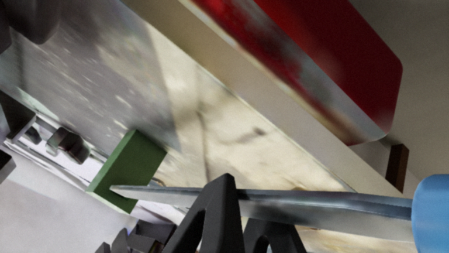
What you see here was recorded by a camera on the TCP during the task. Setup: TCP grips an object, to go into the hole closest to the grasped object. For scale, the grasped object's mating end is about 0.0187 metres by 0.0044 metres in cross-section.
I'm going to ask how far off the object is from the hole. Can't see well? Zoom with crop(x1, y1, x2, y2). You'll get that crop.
crop(80, 150, 180, 250)
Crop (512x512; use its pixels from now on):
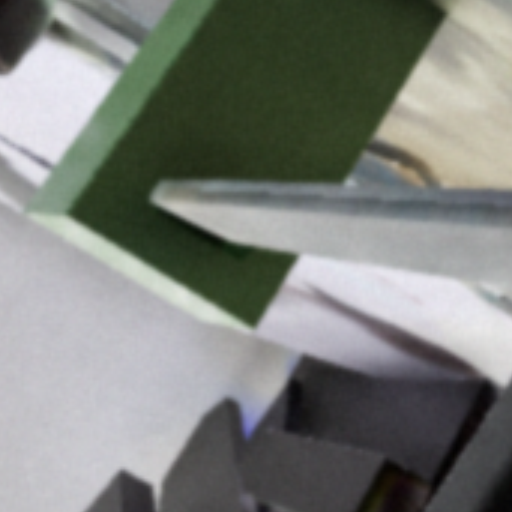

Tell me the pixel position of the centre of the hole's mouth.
(208, 222)

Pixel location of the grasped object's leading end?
(199, 211)

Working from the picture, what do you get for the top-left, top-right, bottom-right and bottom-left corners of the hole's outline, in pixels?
(172, 178), (261, 235), (243, 264), (153, 207)

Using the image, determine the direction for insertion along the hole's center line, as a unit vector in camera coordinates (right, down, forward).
[-0.62, 0.15, 0.77]

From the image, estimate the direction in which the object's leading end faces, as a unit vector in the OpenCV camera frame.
[-0.53, 0.15, 0.83]

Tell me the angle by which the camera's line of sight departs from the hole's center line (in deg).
19 deg

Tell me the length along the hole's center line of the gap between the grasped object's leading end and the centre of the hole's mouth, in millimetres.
6.6 mm

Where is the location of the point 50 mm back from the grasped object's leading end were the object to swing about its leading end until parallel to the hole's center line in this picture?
(310, 218)

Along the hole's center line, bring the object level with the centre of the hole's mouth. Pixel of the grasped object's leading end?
(186, 211)

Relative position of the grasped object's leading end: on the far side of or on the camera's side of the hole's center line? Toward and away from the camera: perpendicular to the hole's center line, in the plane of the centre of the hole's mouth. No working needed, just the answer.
camera's side

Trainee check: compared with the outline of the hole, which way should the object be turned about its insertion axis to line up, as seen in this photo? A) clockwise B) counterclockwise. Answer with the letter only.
A

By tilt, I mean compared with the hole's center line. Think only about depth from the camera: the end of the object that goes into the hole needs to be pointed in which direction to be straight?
Toward the camera

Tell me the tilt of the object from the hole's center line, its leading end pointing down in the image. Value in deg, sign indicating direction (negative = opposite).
-1

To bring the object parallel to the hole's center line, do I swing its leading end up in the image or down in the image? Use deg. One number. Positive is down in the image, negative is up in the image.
1

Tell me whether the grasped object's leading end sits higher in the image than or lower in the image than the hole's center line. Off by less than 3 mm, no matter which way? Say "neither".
neither

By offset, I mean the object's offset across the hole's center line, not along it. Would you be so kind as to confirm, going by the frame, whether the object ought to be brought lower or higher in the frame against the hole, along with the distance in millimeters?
Lower, 1.7 mm
